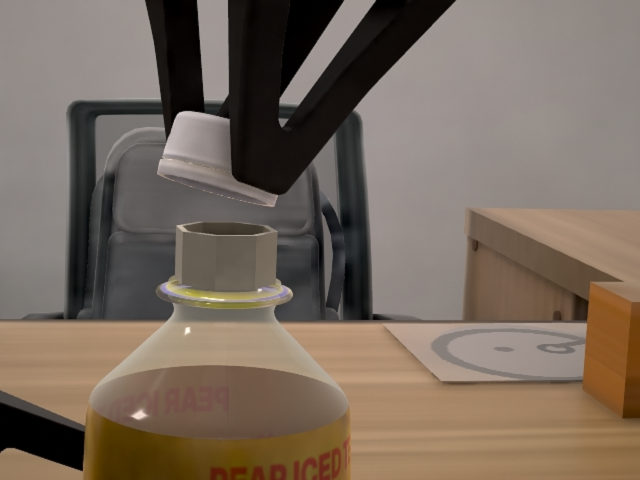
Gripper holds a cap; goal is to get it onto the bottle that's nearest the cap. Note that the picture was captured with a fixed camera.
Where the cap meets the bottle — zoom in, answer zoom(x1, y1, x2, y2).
zoom(120, 50, 330, 260)
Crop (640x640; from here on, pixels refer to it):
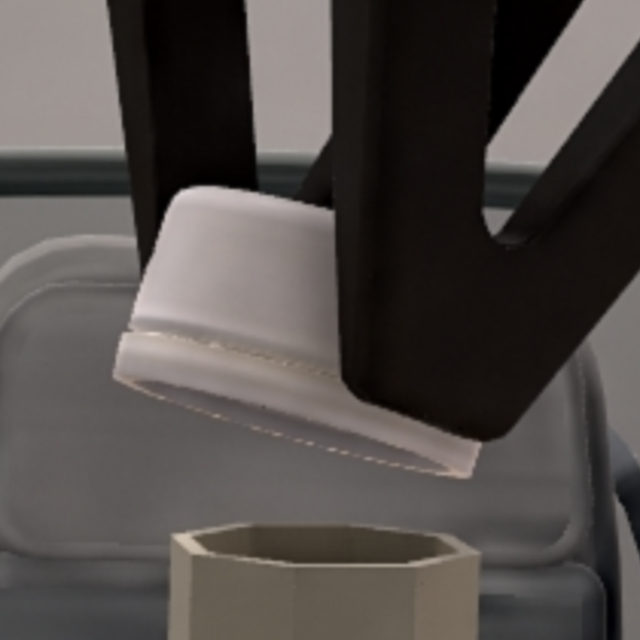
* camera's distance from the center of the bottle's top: 28.6 cm
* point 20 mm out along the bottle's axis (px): (332, 283)
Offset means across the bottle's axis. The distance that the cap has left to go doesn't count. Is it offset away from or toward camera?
Away
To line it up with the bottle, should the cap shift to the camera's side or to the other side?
the camera's side
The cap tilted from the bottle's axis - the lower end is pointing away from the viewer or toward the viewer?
toward
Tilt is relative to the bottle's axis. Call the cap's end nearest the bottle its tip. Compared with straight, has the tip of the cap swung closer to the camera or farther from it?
closer
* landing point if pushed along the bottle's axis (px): (289, 515)
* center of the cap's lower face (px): (292, 426)
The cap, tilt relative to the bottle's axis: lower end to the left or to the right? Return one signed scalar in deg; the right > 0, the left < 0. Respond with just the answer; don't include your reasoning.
-14
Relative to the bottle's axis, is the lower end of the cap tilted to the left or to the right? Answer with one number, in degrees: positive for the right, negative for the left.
-14
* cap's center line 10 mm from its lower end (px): (325, 307)
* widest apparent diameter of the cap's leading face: 373 px
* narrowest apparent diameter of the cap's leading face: 26 px
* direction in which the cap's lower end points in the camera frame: [-0.26, 0.96, -0.05]
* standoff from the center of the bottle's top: 7 mm
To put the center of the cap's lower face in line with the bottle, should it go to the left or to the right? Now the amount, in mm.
right, 3 mm
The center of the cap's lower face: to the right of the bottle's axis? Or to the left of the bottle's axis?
left
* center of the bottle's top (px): (324, 544)
